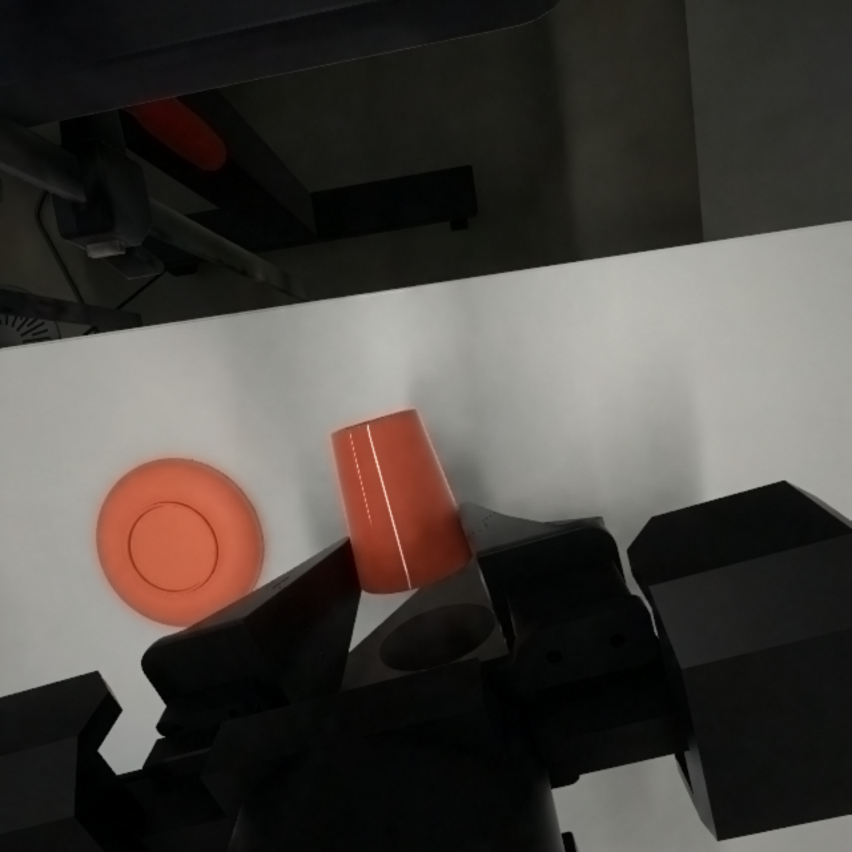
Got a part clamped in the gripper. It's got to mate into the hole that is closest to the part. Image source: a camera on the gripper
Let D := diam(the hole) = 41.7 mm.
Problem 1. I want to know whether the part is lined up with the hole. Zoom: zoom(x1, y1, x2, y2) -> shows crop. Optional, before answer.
zoom(220, 310, 660, 750)
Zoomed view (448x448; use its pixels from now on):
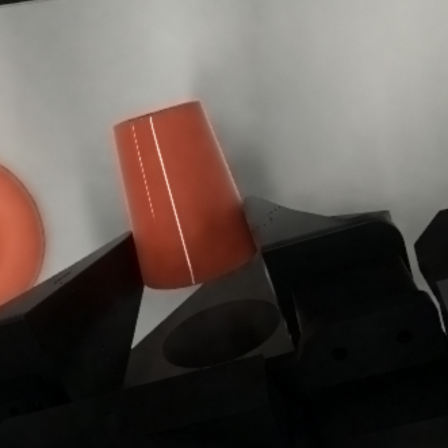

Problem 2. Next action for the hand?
Move the part 2.4 mm nearer to the camera. Then slide it straight in.

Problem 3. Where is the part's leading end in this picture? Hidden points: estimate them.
[201, 262]

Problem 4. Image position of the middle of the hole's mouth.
[221, 330]

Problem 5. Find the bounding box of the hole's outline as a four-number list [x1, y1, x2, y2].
[162, 299, 280, 367]

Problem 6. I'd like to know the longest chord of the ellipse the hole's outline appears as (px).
125 px

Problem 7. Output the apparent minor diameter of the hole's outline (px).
57 px

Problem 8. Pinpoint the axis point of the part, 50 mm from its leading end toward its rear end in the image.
[158, 120]

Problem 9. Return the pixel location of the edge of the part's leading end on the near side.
[207, 281]

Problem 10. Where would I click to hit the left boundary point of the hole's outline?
[162, 351]

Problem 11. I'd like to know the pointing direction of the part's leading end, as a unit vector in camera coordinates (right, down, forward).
[0.28, 0.96, 0.06]

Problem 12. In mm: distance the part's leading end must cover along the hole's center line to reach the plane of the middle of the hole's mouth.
23.7 mm

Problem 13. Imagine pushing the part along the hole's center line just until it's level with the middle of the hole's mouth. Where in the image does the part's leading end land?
[221, 326]

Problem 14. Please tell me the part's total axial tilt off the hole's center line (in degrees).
1°
